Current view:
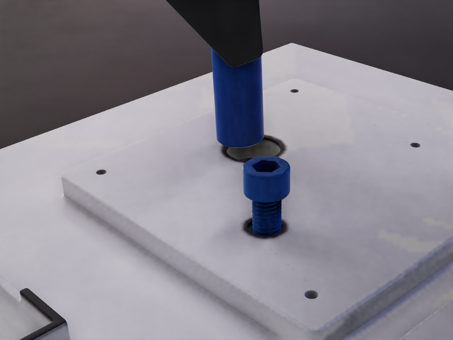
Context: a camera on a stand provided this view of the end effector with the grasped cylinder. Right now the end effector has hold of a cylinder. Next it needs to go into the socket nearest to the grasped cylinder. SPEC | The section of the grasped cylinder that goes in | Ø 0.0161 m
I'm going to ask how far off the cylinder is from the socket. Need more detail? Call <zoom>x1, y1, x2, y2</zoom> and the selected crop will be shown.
<zoom>150, 40, 320, 210</zoom>
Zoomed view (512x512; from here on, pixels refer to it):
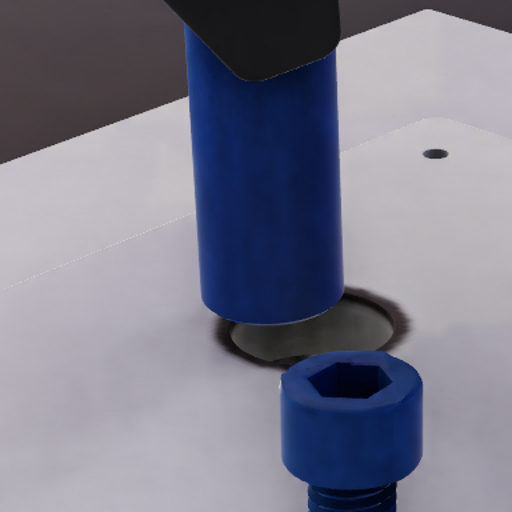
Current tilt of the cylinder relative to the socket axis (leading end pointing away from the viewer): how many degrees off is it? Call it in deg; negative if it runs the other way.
0
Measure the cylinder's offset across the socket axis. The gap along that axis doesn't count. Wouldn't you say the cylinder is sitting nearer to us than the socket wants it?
No
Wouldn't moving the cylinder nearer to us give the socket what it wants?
Yes
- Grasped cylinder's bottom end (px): (272, 296)
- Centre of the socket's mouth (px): (311, 326)
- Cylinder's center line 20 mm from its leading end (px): (264, 127)
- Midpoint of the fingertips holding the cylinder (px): (267, 31)
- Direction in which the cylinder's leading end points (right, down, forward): [0.05, 0.88, 0.47]
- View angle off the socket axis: 63 degrees
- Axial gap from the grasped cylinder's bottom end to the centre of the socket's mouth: 3 mm
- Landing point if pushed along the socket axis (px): (273, 323)
